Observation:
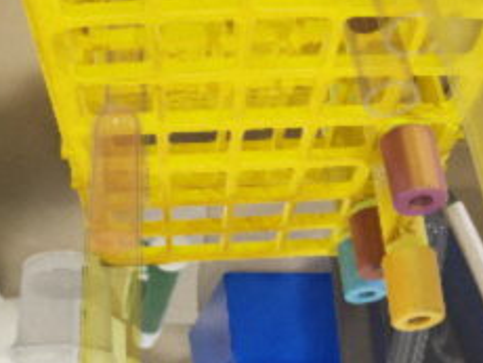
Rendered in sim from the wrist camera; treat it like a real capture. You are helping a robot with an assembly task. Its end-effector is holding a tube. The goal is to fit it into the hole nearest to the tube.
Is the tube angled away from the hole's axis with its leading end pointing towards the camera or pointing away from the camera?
Away
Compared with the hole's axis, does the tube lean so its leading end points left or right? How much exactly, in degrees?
1° right
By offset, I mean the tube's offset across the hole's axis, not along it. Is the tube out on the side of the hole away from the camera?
No
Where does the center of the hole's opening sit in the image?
[118, 108]
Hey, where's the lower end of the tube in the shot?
[118, 106]
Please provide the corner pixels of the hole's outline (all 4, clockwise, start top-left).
[77, 88], [152, 84], [155, 127], [87, 130]
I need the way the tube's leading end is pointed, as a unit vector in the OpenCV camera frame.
[0.02, -0.85, 0.53]
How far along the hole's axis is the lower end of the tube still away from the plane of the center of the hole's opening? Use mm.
1.6 mm
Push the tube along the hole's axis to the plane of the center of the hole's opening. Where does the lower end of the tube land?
[118, 101]
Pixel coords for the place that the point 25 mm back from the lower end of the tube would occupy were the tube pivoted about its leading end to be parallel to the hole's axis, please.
[117, 199]
